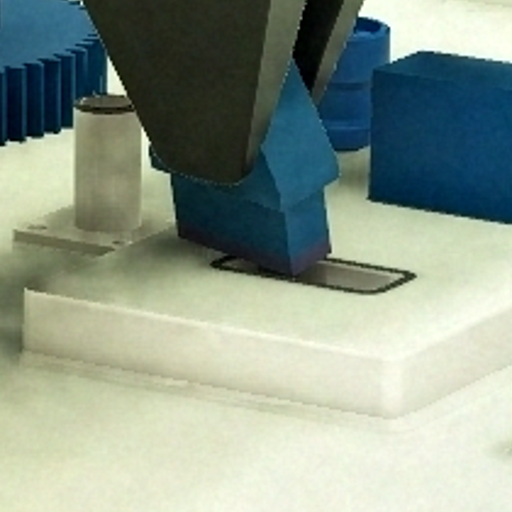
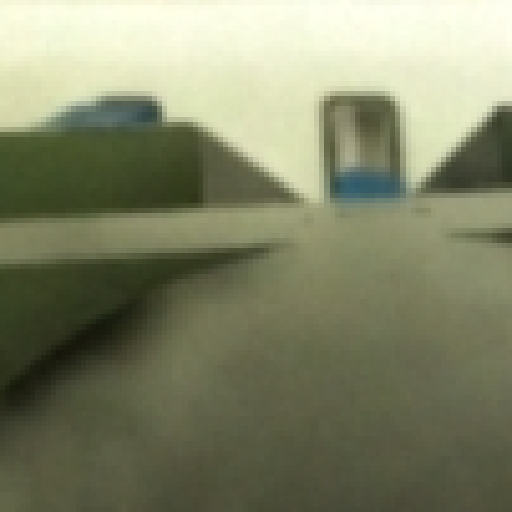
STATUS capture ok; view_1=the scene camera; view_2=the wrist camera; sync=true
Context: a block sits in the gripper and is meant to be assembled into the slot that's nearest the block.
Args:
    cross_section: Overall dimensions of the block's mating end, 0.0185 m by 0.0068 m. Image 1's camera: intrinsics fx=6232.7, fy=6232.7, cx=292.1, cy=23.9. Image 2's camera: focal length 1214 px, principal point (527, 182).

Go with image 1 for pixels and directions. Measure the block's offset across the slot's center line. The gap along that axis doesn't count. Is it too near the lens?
No

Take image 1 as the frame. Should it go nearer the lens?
Yes
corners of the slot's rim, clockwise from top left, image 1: (223, 264), (258, 250), (402, 275), (369, 290)
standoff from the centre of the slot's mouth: 1.6 mm
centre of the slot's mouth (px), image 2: (363, 172)
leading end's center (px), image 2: (361, 229)
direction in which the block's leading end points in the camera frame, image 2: [-0.14, -0.26, 0.95]

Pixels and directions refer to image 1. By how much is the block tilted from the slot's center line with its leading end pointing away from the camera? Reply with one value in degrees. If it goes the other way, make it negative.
12.6

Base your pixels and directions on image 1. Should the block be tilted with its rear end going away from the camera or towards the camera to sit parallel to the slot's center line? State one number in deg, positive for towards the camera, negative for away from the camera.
-12.6
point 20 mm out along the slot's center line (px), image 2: (327, 213)
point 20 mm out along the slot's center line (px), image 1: (315, 102)

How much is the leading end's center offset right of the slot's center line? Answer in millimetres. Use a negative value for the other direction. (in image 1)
-6.8

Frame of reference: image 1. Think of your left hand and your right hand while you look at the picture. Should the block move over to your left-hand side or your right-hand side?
It should move over to the right-hand side.
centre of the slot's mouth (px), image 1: (313, 269)
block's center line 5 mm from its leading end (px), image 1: (249, 207)
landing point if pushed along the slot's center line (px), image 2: (363, 225)
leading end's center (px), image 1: (254, 245)

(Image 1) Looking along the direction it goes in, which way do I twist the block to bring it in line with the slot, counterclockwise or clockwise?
Twist it 12.1° counterclockwise.

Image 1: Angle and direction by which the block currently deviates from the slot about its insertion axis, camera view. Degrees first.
12.1° clockwise
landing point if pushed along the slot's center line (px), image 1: (254, 258)

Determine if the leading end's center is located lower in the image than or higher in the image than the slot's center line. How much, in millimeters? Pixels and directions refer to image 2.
lower, 8.3 mm

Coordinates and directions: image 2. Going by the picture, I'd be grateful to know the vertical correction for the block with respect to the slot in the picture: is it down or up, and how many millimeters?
Up, 8.3 mm

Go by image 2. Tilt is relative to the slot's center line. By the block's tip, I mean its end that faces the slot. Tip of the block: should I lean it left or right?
Right.

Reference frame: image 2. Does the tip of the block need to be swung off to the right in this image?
Yes.
